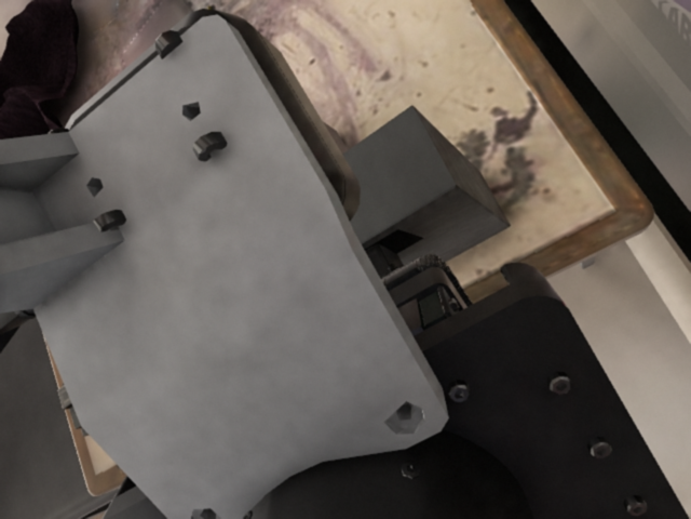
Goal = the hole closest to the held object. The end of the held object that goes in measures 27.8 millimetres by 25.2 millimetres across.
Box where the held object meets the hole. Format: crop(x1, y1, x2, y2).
crop(250, 190, 460, 400)
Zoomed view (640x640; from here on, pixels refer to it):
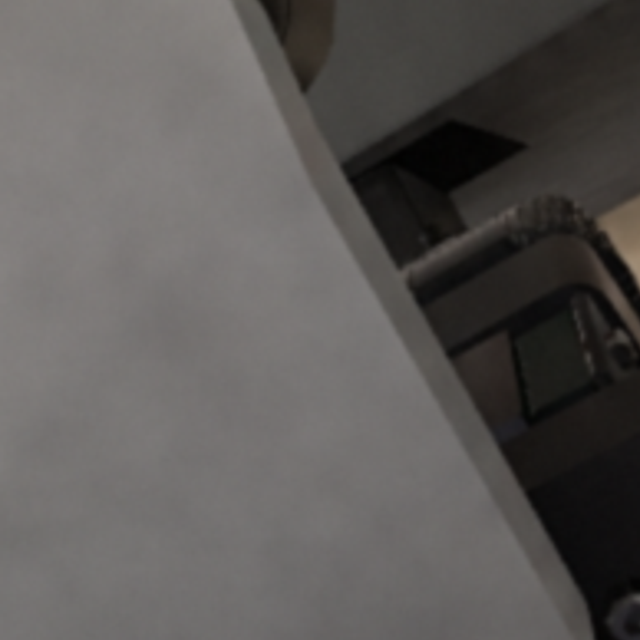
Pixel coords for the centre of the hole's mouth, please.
[405, 184]
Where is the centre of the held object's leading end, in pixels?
[337, 223]
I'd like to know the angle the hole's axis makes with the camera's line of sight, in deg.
75
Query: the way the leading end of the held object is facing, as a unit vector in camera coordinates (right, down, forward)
[-0.40, -0.87, 0.27]
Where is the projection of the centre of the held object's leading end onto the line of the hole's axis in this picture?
[406, 185]
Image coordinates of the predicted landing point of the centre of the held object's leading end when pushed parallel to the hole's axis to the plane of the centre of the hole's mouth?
[337, 222]
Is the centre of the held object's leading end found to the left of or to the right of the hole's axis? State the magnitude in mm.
9.9 mm left
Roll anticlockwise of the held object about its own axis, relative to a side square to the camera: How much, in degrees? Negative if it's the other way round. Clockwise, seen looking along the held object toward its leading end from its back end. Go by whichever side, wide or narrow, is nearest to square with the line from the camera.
14
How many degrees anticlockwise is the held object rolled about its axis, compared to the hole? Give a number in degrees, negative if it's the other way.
-8
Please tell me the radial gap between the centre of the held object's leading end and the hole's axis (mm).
10.2
